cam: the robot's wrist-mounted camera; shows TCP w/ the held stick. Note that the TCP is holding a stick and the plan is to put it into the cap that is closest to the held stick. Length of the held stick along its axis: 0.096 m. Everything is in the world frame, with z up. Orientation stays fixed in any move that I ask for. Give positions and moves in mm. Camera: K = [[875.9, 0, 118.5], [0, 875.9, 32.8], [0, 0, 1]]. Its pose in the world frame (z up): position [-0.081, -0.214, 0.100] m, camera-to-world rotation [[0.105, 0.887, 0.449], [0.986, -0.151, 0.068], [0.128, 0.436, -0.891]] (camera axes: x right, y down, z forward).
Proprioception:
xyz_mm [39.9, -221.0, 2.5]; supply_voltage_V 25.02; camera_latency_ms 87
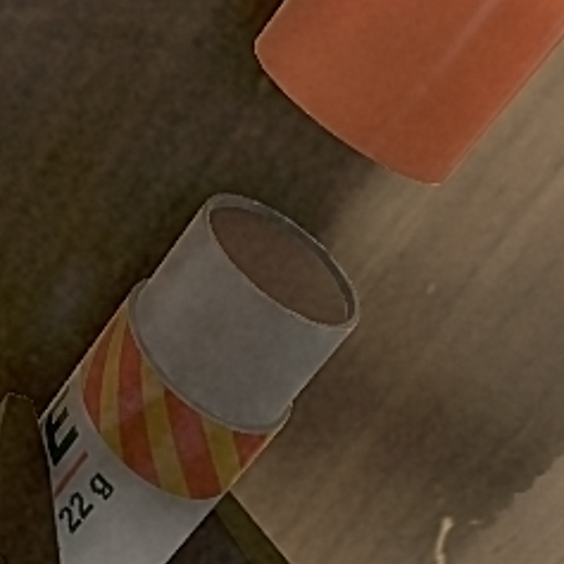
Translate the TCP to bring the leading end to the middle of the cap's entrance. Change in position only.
[-22.6, 8.4, 1.2]
